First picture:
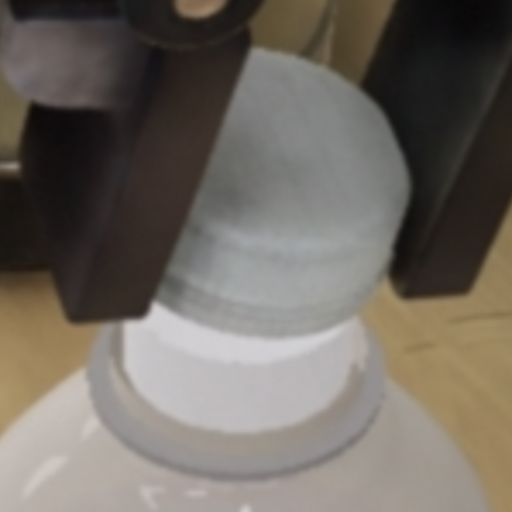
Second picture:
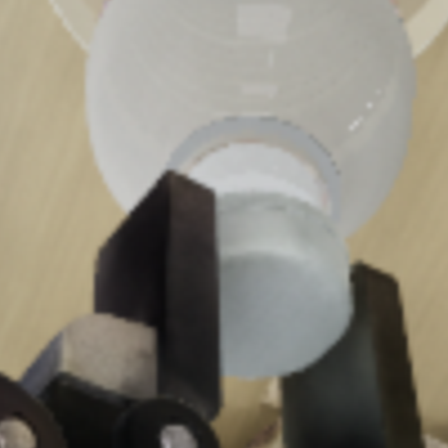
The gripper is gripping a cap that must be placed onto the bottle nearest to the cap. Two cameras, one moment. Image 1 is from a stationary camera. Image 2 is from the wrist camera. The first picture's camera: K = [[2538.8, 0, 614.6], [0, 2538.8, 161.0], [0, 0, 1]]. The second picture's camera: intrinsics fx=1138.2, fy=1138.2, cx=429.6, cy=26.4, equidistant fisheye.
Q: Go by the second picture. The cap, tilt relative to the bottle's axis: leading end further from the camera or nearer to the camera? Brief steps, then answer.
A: Leading end at (250, 262)
10 mm back along its center line: (254, 313)
If it were straight, that would be at (251, 301)
The difference has a component of 12.4 px further from the camera
At about 5.91 px/mm, that's 12.4 / 5.91 = 2.1 mm
Its rear end leans asin(2.1 / 10) = 12° that way, so its leading end points nearer to the camera
So: Nearer
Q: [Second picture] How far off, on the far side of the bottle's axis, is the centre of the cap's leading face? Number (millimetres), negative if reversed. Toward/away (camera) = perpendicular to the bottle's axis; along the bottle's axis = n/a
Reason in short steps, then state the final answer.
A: The second picture: leading end at (250, 262), bottle at (250, 237)
The first picture: leading end at (244, 228), bottle at (242, 284)
Let g be the gap along the axis, d the offset away from the second picture's camera, and s the offset to the right in the second picture
s ≈ 0.0 mm
In the second picture it looks 3.6 mm out along the axis: 0.53 g + 0.85 d = 3.6
In the first picture it looks 5.3 mm out along the axis: 0.76 g - 0.39 d + 0.53 s = 5.3
Solving: g = 6.9 mm, d = -0.1 mm
So: -0.1
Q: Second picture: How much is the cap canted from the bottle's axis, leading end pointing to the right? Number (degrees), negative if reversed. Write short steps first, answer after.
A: Leading end at (250, 262)
10 mm back along its center line: (254, 313)
If it were straight, that would be at (251, 301)
The difference has a component of 3.3 px to the right
At about 7.3 px/mm, that's 3.3 / 7.3 = 0.5 mm
Its rear end leans asin(0.5 / 10) = 3° that way, so its leading end points to the left
So: -3
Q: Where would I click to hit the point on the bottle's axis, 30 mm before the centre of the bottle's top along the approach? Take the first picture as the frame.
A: (255, 29)
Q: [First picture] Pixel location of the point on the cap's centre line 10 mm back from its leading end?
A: (269, 153)
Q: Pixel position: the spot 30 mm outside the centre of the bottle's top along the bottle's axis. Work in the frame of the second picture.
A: (252, 361)
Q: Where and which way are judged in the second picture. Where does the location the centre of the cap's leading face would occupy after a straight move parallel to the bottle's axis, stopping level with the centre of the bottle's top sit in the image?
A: (250, 236)
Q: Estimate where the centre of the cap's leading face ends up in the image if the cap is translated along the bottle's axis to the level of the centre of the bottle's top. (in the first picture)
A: (241, 283)
